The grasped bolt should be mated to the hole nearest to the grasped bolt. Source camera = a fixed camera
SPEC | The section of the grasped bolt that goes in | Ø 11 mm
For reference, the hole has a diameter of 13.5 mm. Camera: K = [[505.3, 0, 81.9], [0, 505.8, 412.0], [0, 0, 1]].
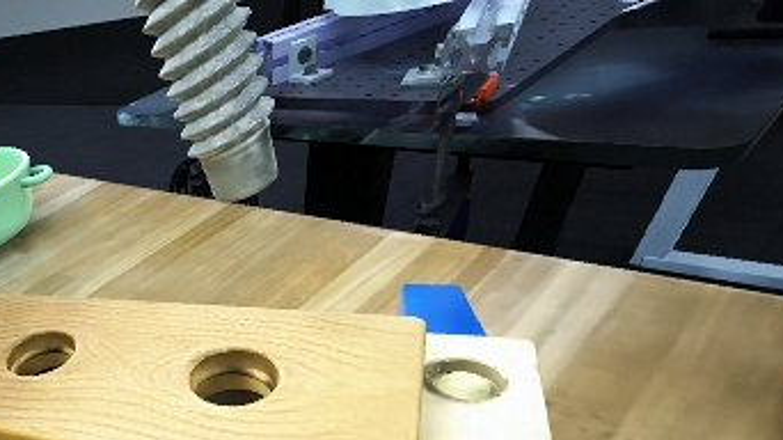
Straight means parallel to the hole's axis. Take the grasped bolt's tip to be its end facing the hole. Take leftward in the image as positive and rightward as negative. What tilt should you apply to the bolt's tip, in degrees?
15°
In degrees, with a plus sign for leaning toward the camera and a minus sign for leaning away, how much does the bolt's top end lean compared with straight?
-3°
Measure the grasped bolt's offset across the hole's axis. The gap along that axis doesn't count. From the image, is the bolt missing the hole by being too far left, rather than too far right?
No
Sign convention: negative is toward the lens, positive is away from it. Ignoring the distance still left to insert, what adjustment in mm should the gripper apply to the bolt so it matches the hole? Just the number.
-9
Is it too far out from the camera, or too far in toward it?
Too far out from the camera, 9 mm.
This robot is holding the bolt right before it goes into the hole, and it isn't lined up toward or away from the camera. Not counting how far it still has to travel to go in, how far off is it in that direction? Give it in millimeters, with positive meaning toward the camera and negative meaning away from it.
-9 mm
